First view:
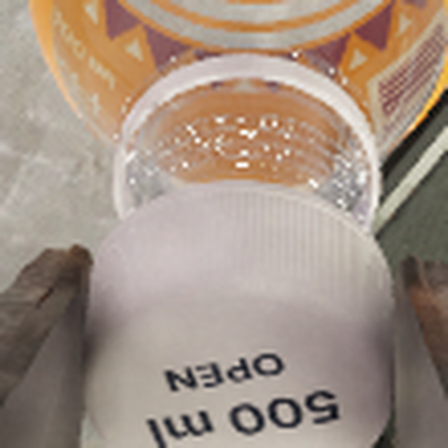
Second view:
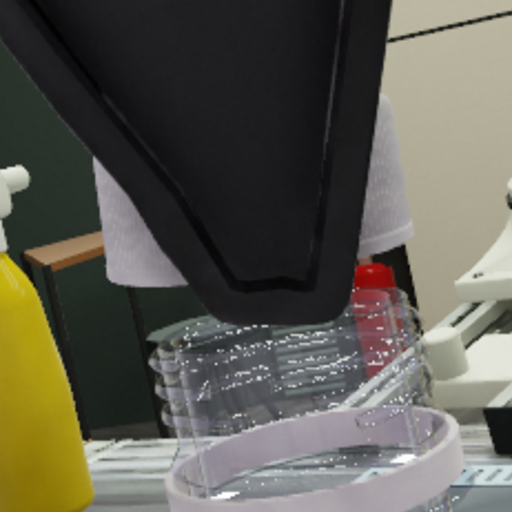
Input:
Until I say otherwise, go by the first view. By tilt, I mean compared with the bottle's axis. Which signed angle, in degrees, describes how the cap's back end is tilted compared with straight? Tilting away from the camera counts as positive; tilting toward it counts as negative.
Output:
+4°
